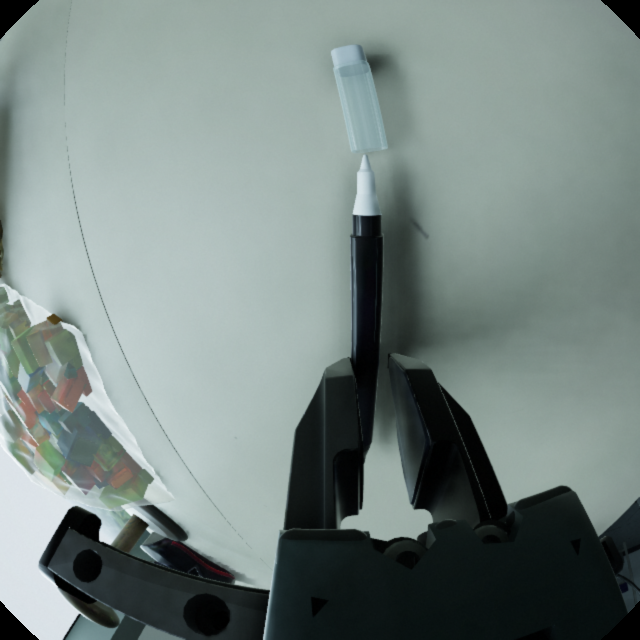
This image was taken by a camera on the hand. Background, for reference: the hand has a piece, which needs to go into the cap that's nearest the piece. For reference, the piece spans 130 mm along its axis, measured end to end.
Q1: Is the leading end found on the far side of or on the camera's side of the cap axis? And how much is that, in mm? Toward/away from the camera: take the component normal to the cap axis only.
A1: Unclear from this view: somewhere between 10.0 mm to the camera's side and 1.0 mm to the far side. A closer look or another angle would help.

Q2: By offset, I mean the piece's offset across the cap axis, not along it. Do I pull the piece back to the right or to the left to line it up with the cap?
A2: right

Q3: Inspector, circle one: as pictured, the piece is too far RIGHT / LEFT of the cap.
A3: Left

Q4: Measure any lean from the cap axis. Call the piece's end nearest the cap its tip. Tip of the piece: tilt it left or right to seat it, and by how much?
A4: Left by 8°

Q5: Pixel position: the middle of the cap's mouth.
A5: (370, 149)

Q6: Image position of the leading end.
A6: (365, 153)

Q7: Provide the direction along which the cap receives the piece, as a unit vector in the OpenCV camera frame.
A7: [-0.19, -0.89, -0.41]

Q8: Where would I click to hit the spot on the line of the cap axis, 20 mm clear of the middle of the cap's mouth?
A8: (381, 215)

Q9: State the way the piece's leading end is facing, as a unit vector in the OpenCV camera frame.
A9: [-0.05, -0.90, -0.44]

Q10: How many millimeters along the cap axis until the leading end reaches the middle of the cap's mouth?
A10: 1.4 mm

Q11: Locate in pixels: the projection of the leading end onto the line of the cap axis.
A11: (370, 154)

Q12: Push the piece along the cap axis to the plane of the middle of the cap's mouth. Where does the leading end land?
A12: (364, 149)
